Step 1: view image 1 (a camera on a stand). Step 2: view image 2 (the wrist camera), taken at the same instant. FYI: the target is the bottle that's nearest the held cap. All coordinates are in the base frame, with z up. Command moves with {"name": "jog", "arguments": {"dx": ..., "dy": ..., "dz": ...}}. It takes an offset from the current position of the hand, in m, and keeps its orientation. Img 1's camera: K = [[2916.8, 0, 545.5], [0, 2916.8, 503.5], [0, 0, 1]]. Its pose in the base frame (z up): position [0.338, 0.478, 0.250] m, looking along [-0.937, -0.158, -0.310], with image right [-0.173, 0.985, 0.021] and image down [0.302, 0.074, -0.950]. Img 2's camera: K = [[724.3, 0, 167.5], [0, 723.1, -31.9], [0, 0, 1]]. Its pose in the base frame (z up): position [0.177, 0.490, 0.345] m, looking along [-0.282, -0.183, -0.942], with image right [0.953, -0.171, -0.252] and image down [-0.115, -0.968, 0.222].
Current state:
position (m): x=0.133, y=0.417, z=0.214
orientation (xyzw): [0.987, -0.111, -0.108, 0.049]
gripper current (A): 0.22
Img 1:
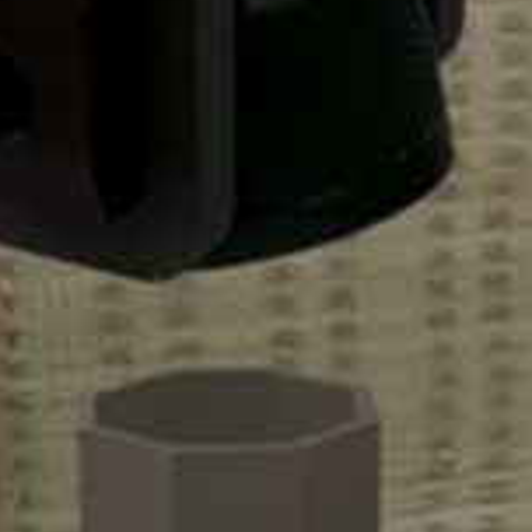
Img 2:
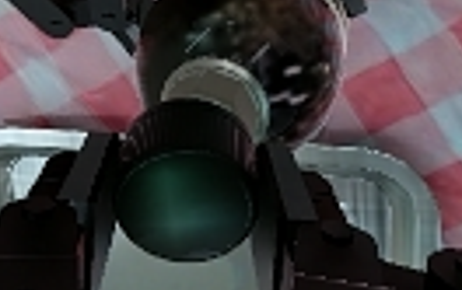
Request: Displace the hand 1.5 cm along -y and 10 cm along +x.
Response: {"name": "jog", "arguments": {"dx": 0.100, "dy": -0.015, "dz": 0.000}}
